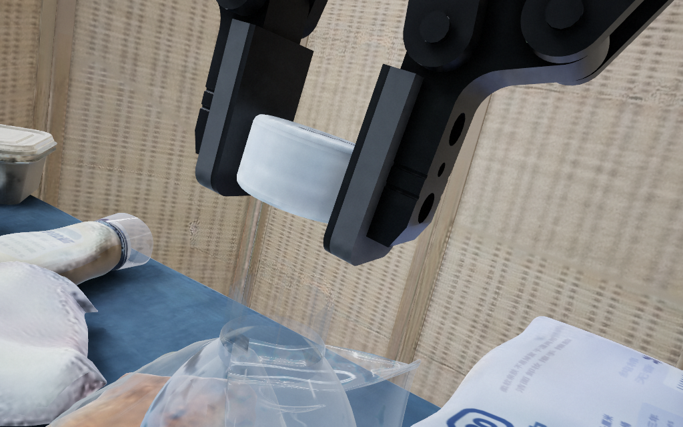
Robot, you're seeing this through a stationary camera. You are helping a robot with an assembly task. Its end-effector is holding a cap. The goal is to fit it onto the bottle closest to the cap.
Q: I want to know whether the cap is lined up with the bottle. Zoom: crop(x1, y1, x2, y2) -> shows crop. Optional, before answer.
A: crop(150, 70, 450, 370)
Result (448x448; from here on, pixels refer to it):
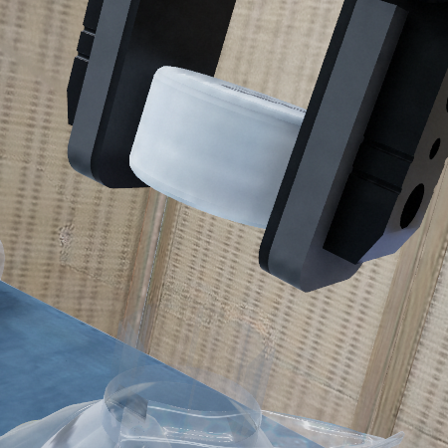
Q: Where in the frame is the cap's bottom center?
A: (224, 197)
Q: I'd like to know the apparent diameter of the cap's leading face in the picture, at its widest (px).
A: 202 px
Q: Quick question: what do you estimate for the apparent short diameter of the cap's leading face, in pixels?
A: 41 px
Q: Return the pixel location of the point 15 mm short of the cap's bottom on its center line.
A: (255, 103)
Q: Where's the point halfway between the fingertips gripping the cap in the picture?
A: (224, 180)
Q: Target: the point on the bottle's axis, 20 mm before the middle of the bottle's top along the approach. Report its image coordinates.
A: (222, 216)
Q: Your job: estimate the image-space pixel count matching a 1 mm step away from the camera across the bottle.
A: 2.6
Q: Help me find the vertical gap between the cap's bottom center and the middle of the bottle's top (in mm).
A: 23 mm
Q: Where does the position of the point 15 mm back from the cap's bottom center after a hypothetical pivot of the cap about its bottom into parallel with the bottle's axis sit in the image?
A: (244, 100)
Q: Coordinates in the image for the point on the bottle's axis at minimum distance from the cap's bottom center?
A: (226, 197)
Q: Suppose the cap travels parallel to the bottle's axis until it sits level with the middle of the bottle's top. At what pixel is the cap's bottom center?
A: (196, 334)
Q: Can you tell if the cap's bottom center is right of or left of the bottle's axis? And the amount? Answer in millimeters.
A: 0 mm
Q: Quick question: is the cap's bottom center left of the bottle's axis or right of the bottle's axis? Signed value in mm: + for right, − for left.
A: 0
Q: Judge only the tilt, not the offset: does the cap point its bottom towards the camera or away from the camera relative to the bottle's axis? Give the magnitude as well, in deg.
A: Towards, 1.3 degrees
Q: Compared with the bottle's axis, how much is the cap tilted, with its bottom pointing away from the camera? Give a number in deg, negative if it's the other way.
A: -1.3
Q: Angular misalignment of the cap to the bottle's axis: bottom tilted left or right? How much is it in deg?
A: Left, 6.8 degrees
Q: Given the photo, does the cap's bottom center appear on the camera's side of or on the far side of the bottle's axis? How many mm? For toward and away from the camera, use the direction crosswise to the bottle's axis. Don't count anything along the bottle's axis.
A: 0 mm
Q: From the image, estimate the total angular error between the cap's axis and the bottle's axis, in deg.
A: 6.9 degrees
